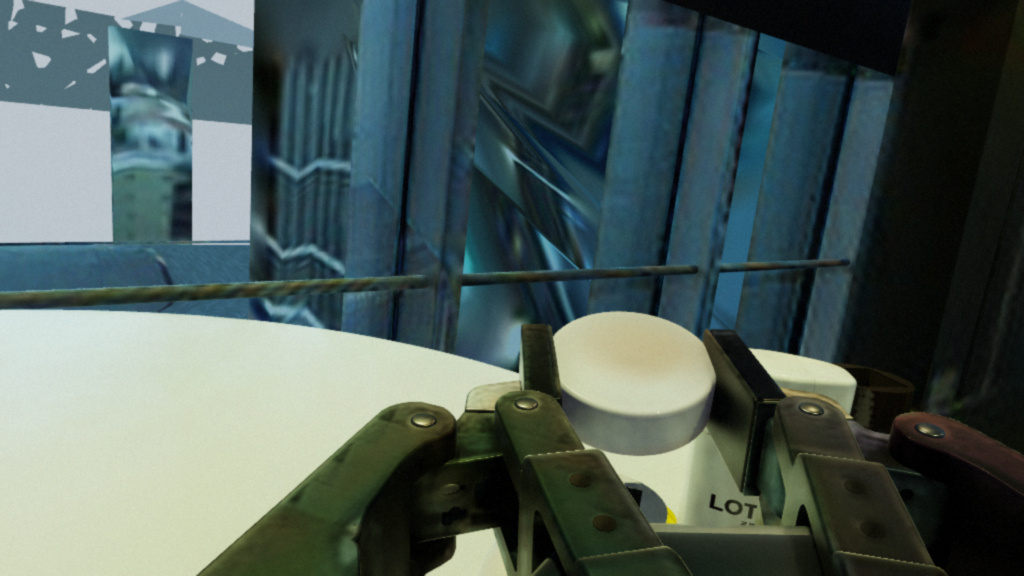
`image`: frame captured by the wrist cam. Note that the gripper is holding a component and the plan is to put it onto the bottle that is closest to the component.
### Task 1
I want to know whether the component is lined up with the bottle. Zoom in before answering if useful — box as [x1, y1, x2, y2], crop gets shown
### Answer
[460, 286, 750, 576]
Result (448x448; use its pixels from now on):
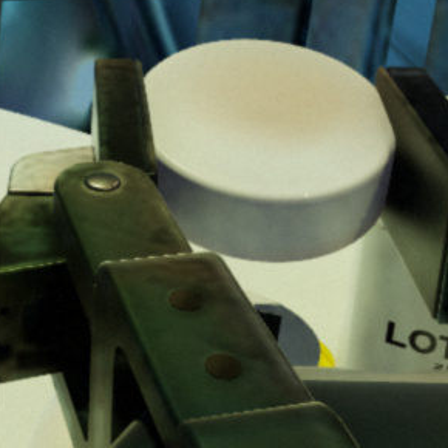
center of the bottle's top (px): (212, 329)
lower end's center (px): (255, 171)
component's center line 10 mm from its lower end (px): (261, 121)
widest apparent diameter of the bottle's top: 216 px
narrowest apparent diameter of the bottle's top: 103 px
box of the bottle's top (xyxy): [105, 280, 319, 389]
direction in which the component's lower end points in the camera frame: [-0.01, 0.85, 0.53]
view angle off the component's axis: 49.9 degrees
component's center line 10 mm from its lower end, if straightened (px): (263, 111)
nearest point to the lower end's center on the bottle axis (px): (233, 168)
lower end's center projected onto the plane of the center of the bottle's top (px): (233, 332)
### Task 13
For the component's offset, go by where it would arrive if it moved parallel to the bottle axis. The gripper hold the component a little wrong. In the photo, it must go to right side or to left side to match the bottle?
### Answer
Left side
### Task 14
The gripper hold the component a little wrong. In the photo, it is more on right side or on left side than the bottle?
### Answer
Right side
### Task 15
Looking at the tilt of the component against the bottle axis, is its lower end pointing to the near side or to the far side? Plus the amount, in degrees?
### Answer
20.9 degrees to the far side
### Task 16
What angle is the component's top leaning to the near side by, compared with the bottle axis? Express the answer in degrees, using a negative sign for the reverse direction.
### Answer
+20.9
